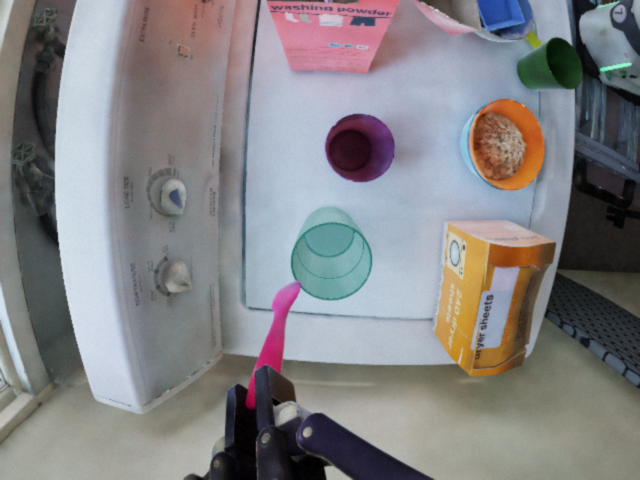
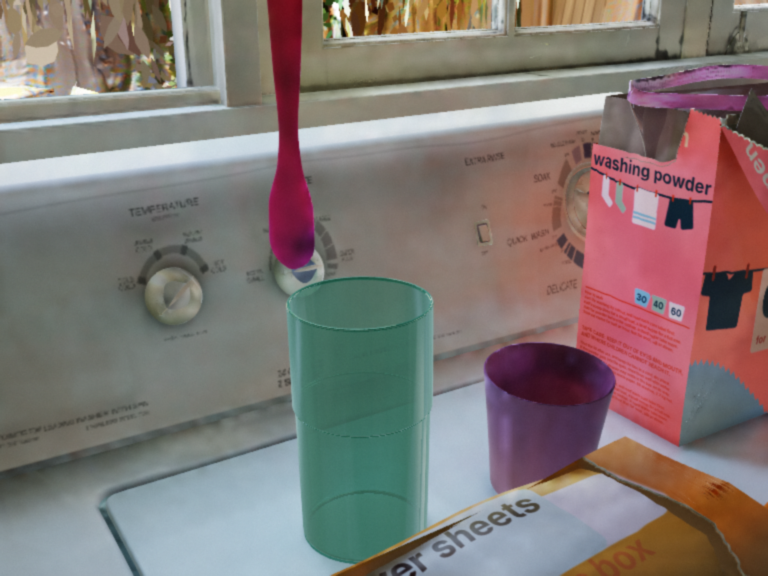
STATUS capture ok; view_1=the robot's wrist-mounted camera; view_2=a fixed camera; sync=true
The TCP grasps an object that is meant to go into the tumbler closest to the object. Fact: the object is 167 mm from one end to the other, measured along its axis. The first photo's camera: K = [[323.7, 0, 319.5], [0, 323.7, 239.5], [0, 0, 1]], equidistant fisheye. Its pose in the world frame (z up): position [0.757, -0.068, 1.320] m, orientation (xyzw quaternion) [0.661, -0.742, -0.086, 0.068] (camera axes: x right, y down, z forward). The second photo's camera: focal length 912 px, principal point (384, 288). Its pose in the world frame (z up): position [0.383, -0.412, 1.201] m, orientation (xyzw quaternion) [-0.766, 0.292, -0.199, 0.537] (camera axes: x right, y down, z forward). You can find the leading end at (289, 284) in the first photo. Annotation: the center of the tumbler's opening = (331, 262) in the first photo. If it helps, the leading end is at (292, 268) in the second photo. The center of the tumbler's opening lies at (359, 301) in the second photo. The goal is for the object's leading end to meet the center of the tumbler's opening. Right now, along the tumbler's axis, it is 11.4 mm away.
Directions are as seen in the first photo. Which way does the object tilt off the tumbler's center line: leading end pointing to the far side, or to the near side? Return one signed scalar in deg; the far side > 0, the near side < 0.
0
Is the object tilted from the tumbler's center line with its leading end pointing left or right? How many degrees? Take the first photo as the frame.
0°
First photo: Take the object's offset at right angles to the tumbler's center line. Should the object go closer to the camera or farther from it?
Closer
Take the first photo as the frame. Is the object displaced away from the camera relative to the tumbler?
Yes
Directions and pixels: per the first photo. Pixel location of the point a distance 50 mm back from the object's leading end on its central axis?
(283, 306)
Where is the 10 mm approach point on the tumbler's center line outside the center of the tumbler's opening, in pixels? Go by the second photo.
(359, 284)
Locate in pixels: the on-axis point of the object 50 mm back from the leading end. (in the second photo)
(289, 178)
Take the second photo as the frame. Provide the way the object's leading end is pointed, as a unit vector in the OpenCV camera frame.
[0.00, 0.94, 0.35]
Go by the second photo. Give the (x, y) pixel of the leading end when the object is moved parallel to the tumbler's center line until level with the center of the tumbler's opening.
(293, 288)
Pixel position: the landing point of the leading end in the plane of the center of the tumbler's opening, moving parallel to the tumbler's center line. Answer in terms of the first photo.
(290, 280)
